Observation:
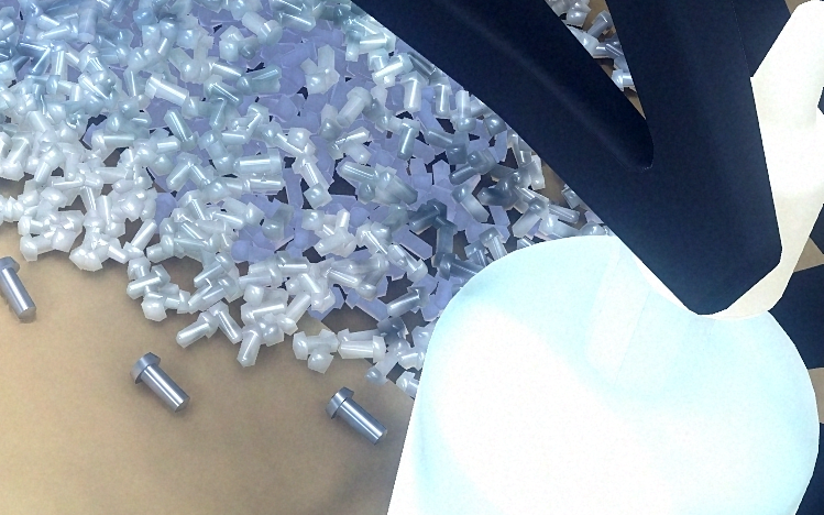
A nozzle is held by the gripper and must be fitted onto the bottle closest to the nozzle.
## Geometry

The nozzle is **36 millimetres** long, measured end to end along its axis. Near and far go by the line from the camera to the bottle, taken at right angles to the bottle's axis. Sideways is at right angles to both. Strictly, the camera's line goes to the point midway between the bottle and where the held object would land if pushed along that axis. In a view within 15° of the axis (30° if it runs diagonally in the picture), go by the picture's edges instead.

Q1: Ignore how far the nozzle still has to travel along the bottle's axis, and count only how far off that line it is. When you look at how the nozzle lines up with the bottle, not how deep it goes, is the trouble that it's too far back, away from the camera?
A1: No
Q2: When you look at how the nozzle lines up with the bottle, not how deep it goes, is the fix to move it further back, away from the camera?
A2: Yes
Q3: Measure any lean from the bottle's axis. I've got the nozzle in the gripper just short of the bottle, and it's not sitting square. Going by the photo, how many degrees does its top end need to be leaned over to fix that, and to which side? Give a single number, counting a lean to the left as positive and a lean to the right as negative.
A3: 4.0°
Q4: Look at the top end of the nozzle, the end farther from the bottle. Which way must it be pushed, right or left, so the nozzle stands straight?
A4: Left
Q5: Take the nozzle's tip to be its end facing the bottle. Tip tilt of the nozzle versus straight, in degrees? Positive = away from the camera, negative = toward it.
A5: -4.5°
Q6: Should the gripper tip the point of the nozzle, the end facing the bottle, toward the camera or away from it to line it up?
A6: Away from it
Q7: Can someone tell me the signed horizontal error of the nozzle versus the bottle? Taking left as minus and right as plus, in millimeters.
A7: +3.4 mm
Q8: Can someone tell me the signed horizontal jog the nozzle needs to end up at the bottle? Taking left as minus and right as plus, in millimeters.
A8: -3.4 mm
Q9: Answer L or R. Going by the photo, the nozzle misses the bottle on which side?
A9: R
